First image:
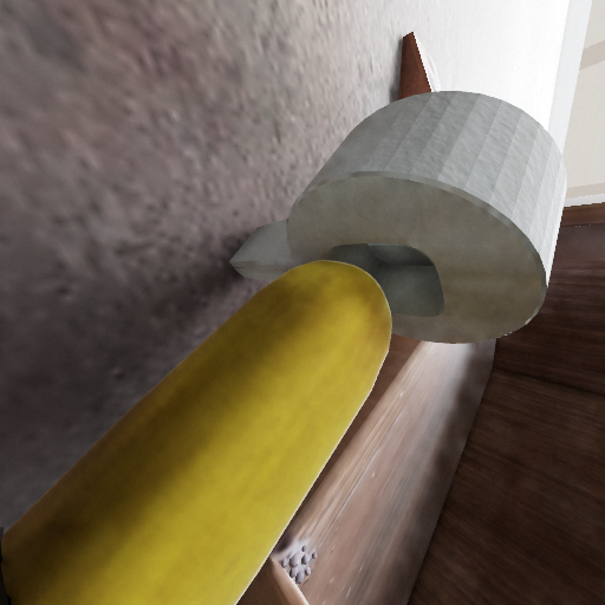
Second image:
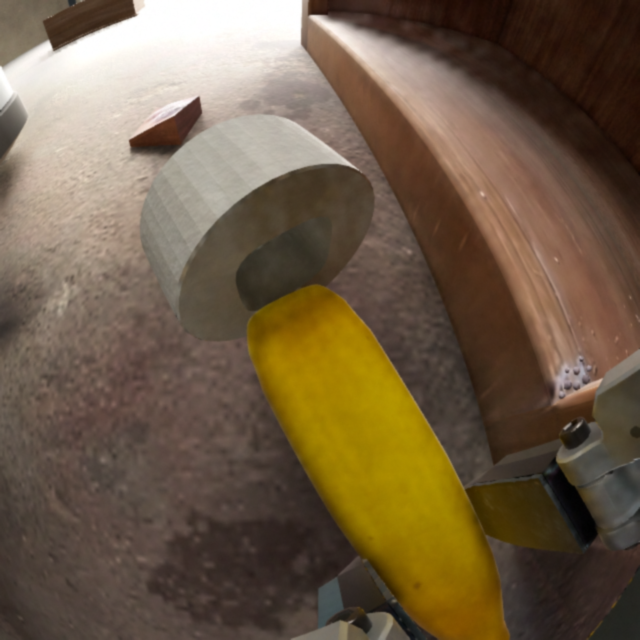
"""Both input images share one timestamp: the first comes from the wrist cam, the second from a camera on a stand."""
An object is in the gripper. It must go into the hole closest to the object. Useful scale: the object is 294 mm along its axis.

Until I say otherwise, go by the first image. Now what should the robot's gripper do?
Swing the object's rear end 10° right, pivoting on its leading end. Move the object 6.1 mm right and 5.0 mm farther from the camera. Then slide it straight in.
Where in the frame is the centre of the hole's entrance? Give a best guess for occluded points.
(381, 283)
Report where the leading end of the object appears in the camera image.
(352, 290)
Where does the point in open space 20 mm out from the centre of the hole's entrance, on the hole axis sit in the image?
(352, 340)
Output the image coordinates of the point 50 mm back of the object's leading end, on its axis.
(210, 460)
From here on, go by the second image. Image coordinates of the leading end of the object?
(283, 308)
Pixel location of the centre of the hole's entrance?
(287, 267)
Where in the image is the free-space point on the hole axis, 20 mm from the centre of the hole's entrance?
(329, 319)
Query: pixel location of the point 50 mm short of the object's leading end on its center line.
(374, 468)
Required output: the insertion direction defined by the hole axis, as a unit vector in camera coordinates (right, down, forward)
[-0.60, -0.75, 0.28]
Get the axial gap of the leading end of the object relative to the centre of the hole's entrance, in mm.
9.2 mm
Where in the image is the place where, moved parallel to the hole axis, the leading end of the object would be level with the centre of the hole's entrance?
(265, 284)
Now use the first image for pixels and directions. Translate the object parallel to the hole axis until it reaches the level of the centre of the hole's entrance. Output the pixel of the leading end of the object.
(366, 265)
